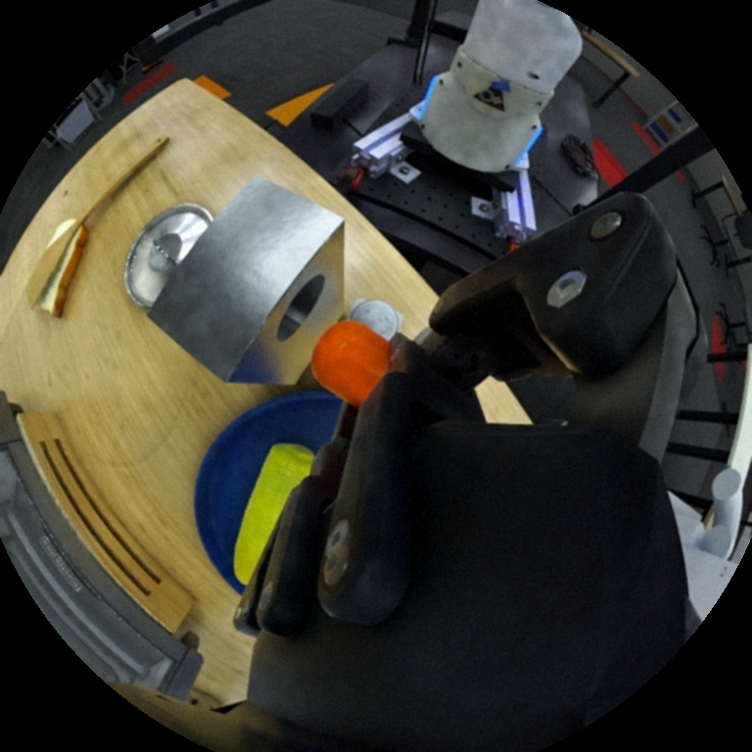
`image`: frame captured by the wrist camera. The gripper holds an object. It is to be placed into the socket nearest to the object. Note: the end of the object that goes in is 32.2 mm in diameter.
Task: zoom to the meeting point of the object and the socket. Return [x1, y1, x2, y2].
[210, 230, 410, 430]
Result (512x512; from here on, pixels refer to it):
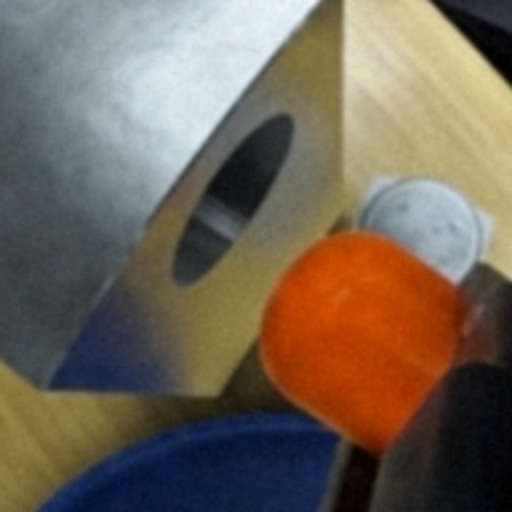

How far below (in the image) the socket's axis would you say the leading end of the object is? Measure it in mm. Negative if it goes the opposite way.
7

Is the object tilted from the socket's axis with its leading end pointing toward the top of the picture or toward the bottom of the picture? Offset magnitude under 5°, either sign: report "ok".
ok

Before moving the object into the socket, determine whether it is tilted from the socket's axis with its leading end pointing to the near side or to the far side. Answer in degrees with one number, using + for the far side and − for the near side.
-1.7

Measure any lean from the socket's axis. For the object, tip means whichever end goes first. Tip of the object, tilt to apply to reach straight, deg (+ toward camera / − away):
-1.7°

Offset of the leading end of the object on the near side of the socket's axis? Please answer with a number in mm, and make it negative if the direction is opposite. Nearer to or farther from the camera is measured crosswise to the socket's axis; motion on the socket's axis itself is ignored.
2
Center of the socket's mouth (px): (234, 201)
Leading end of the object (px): (280, 279)
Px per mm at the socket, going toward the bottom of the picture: 5.7
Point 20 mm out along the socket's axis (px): (327, 262)
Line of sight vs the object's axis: 82.0°
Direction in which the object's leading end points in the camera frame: [-0.83, -0.56, -0.10]
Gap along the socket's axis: 15 mm
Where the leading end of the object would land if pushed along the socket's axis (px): (210, 232)
